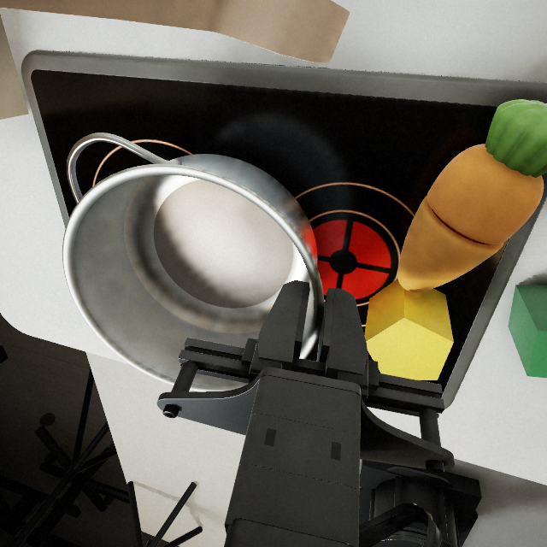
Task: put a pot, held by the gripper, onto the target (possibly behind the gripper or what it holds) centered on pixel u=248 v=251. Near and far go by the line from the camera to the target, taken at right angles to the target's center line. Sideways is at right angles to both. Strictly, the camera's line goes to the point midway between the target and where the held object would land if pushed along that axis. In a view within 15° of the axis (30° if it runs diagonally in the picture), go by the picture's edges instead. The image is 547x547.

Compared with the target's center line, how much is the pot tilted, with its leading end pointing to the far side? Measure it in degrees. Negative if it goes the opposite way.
5
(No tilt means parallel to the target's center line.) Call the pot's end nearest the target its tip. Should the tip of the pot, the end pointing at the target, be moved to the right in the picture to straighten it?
Yes
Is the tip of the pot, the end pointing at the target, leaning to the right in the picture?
No
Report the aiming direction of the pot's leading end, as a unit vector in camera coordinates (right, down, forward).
[0.17, -0.50, 0.85]
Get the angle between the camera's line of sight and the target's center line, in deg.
35 deg
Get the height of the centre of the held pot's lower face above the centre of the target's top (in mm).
12.9 mm
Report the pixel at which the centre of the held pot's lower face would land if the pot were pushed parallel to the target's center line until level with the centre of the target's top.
(230, 239)
